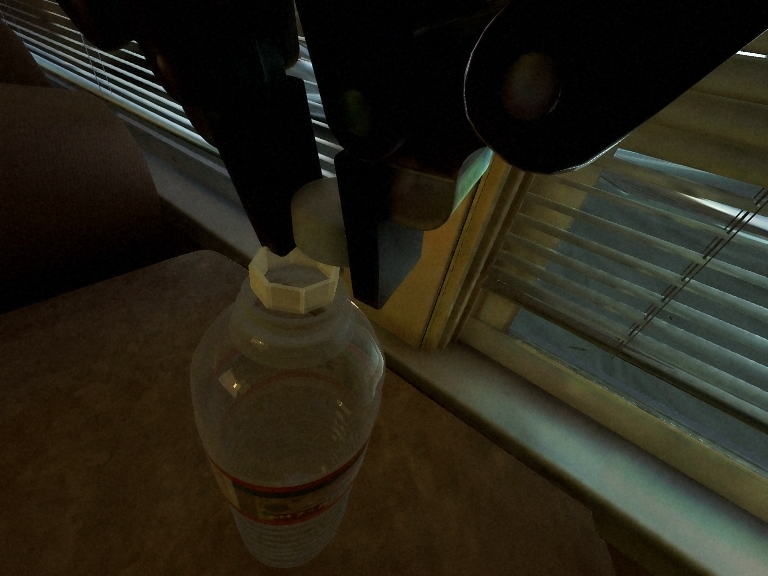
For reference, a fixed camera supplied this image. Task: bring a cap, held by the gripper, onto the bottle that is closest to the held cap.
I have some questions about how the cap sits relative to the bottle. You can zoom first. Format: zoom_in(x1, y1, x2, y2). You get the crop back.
zoom_in(180, 70, 500, 390)
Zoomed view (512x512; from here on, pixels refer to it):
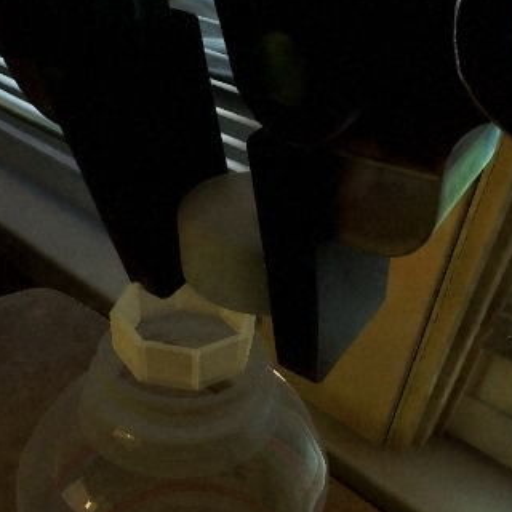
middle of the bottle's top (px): (186, 309)
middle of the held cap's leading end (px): (268, 264)
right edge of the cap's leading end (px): (350, 266)
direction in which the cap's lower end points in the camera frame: [-0.09, 0.73, 0.68]
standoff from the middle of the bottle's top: 6 mm
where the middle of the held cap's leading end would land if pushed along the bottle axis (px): (264, 294)
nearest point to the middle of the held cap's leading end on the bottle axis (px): (187, 276)

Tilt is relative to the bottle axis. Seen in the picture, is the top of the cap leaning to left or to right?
left

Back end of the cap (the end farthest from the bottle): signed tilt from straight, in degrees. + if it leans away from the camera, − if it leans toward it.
-3°

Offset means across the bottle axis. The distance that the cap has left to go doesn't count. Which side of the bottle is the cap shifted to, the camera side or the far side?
The far side, 6 mm.

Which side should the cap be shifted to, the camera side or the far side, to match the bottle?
The camera side, 6 mm.
